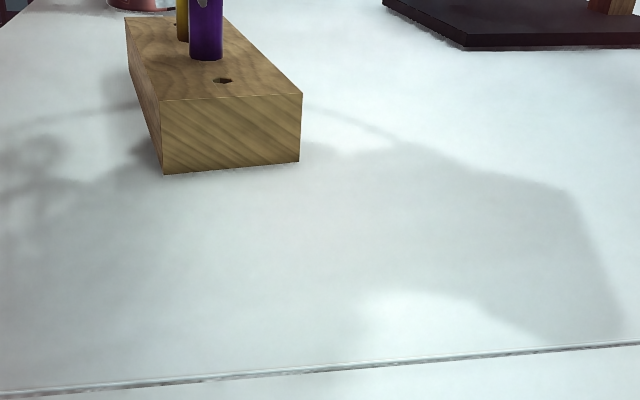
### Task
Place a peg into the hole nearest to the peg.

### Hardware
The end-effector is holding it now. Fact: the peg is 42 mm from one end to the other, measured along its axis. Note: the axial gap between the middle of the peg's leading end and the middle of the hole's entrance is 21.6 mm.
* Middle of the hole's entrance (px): [222, 80]

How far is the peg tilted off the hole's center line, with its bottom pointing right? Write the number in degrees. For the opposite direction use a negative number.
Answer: 9
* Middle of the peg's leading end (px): [203, 7]

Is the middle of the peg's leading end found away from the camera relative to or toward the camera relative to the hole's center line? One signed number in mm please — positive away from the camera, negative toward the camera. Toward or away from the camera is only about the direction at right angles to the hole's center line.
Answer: 4.6

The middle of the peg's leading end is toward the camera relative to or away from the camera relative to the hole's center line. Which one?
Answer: Away
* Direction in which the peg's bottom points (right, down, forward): [0.08, 0.82, 0.56]
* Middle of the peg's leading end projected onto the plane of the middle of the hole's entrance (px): [205, 75]
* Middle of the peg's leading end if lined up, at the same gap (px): [221, 10]
